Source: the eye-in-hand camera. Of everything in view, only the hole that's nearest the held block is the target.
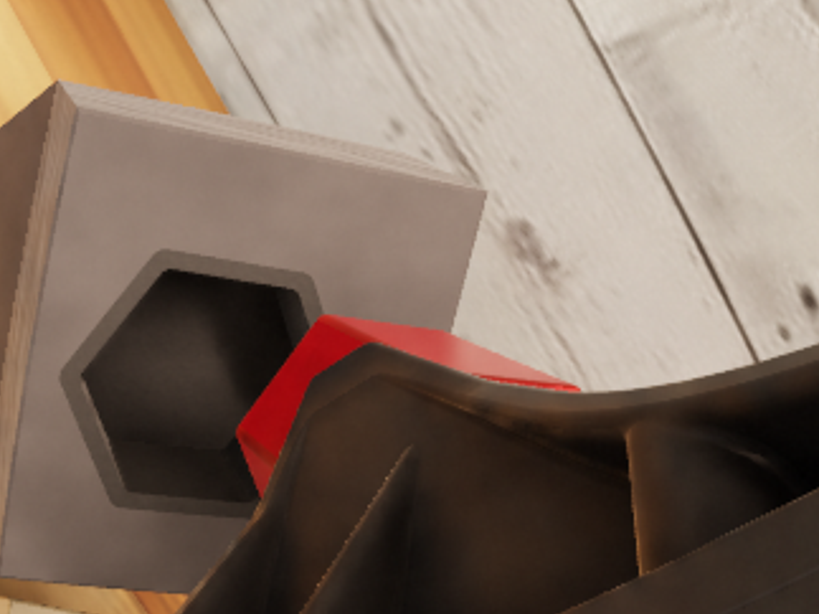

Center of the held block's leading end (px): (362, 437)
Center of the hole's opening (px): (209, 391)
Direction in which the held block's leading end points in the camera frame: [-0.47, -0.11, 0.87]
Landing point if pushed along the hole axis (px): (315, 382)
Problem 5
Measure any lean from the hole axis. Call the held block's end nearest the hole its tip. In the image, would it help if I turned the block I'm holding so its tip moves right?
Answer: Yes
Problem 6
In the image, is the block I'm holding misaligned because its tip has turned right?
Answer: No
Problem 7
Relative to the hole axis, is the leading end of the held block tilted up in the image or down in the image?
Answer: Down
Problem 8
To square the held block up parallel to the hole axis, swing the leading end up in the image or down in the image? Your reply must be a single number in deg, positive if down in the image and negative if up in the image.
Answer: -5.8
